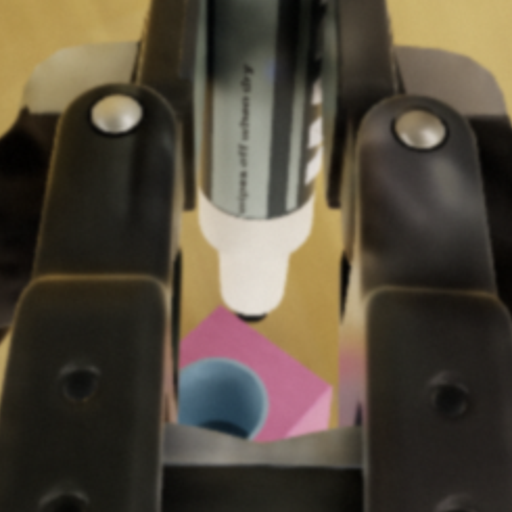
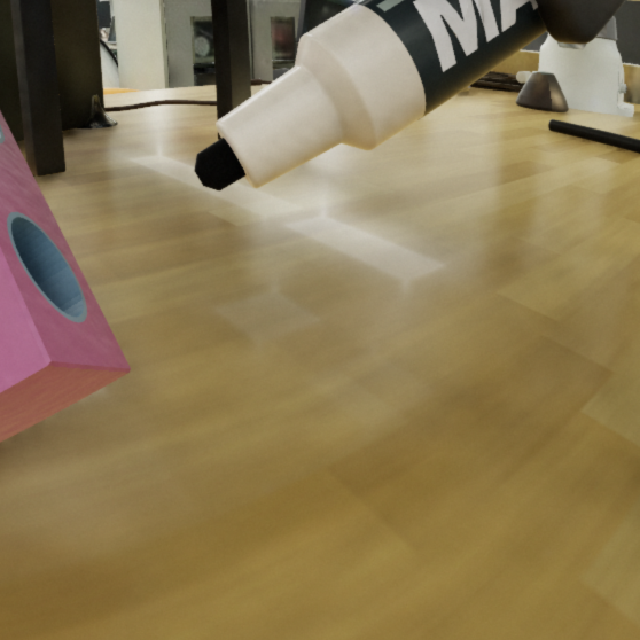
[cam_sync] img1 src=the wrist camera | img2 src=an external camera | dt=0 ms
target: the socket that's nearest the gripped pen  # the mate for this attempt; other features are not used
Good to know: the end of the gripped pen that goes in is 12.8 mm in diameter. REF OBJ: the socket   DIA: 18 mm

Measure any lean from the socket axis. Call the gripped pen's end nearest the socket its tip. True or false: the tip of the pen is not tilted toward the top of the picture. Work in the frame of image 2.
False
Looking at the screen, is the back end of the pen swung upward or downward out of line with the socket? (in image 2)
downward
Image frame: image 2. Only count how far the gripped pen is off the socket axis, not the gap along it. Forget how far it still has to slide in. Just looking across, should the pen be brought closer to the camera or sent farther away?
farther away
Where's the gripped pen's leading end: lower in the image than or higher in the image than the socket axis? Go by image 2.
lower
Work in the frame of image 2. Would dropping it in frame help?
No
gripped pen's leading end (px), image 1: (251, 315)
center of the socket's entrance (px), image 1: (215, 403)
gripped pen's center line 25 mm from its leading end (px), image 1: (256, 207)
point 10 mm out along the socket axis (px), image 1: (215, 371)
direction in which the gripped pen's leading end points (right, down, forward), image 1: [-0.05, 0.85, 0.53]
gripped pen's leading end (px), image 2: (198, 178)
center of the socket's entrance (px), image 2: (48, 266)
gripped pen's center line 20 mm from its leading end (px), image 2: (321, 102)
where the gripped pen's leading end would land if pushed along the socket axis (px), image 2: (44, 281)
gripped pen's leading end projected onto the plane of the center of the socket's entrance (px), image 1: (248, 404)
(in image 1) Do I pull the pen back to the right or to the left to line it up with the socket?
left
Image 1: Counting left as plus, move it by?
6.1 mm
